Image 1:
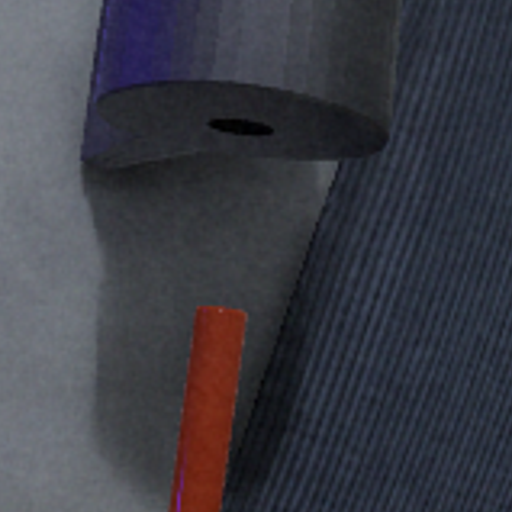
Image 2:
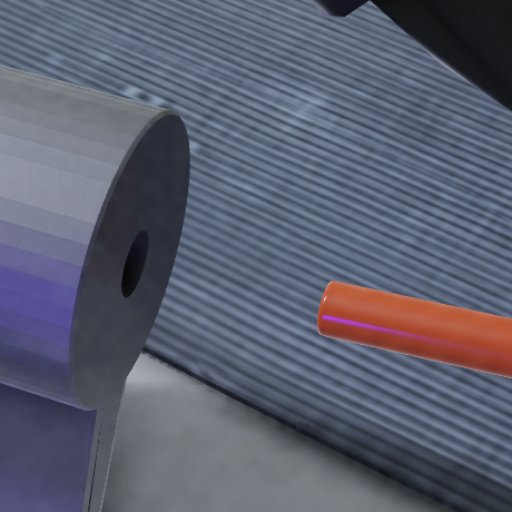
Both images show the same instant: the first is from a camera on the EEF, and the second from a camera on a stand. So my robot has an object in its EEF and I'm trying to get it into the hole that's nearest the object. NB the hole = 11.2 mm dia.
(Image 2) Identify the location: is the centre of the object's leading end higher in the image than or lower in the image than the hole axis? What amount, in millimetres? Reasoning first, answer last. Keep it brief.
Leading end at (326, 307), hole at (135, 263)
Gap along the axis ≈ 31.4 mm
Pushed straight in, it lands at (135, 251)
Its miss has a component of 11.4 px toward the top of the picture
Scale that way ≈ 6.37 px/mm
Offset = 11.4 / 6.37 = 1.8 mm
=> Higher, 1.8 mm
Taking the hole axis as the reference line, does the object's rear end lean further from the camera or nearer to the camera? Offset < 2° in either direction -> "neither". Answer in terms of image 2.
Nearer
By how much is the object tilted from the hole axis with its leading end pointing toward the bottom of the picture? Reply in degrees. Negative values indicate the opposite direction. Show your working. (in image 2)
Leading end at (326, 307)
20 mm back along its center line: (455, 336)
If it were straight, that would be at (454, 345)
The difference has a component of 9.1 px toward the top of the picture
At about 6.78 px/mm, that's 9.1 / 6.78 = 1.3 mm
Its rear end leans asin(1.3 / 20) = 4° that way, so its leading end points toward the bottom of the picture
=> 4
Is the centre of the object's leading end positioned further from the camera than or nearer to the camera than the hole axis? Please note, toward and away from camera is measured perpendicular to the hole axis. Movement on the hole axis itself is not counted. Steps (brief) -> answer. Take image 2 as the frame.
Image 2: leading end at (326, 307), hole at (135, 263)
Image 1: leading end at (221, 310), hole at (240, 127)
Let g be the gap along the axis, d the offset away from image 2's camera, and s the offset downward in image 2
s ≈ -1.8 mm
In image 2 it looks 29.8 mm out along the axis: 0.96 g + 0.27 d = 29.8
In image 1 it looks 0.4 mm across the axis (right is positive): 0.58 d - 0.82 s = 0.4
Solving: g = 31.6 mm, d = -1.9 mm
=> Nearer
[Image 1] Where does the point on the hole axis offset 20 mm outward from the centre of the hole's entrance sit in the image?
(227, 242)
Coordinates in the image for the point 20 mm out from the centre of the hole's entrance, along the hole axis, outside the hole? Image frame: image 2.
(254, 298)
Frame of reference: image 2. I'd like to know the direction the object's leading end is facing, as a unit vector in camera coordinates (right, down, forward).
[-0.91, -0.23, 0.36]
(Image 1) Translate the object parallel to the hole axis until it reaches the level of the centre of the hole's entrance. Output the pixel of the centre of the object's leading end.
(243, 124)
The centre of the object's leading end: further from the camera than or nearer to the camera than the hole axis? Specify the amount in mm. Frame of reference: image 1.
Nearer, 2.5 mm
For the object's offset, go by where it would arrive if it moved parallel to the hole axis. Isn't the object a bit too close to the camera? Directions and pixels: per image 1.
Yes
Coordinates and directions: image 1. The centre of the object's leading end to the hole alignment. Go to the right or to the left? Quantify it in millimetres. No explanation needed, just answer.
Left, 0.4 mm
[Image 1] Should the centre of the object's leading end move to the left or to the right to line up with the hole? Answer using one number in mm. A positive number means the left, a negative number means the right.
0.4
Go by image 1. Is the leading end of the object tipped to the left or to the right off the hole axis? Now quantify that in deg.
Right, 1°
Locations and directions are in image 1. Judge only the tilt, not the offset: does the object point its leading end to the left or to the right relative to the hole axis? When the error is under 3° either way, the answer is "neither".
neither
